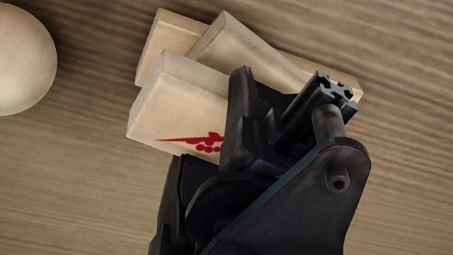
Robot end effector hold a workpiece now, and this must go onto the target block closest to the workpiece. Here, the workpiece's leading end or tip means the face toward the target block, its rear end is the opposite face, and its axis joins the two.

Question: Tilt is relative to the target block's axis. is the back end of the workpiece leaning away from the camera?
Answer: yes

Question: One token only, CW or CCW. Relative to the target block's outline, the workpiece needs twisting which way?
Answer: CW

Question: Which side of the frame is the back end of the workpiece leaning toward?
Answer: Left

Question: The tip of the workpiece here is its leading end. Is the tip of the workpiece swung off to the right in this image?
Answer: Yes.

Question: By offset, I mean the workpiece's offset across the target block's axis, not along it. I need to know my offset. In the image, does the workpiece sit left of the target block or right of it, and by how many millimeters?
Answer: Left of it, 14 mm

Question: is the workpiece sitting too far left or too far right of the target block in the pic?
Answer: too far left

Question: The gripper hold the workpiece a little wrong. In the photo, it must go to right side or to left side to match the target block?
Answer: Right side

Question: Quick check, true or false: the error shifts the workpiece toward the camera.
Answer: True

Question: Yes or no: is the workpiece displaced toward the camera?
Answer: Yes

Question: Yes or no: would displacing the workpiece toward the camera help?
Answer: No
